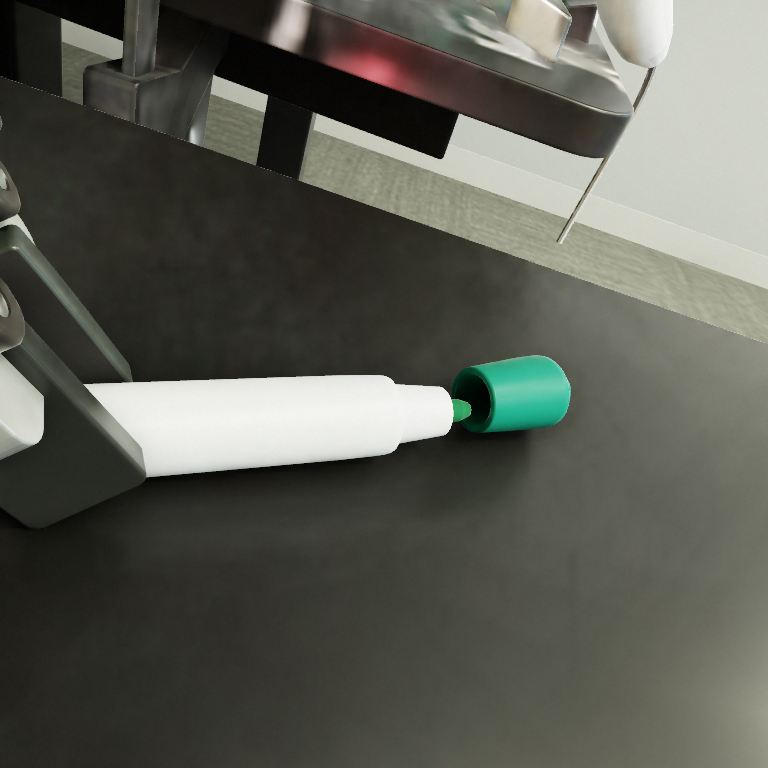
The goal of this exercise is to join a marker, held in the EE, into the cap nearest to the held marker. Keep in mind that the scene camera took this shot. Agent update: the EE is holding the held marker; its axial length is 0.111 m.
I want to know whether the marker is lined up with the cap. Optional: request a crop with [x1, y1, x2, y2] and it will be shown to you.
[270, 280, 530, 540]
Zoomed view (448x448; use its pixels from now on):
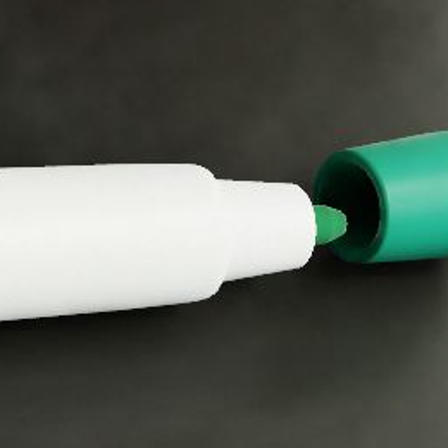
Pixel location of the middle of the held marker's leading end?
[341, 223]
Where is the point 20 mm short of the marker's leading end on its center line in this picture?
[206, 231]
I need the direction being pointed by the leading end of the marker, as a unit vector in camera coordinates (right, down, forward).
[0.91, -0.04, 0.42]
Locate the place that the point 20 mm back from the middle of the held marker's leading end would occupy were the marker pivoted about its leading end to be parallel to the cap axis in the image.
[213, 240]
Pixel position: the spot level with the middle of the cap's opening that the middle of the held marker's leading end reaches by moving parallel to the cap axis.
[360, 220]
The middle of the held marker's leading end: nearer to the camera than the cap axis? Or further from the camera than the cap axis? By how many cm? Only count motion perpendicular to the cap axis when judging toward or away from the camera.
0.3 cm nearer
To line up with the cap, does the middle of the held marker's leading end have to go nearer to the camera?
No
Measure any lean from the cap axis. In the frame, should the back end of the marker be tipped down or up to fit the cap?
down
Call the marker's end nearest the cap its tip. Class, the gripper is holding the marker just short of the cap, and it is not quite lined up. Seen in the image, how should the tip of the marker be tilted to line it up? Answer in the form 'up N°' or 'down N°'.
up 3°
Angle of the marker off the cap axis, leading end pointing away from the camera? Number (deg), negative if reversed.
-4
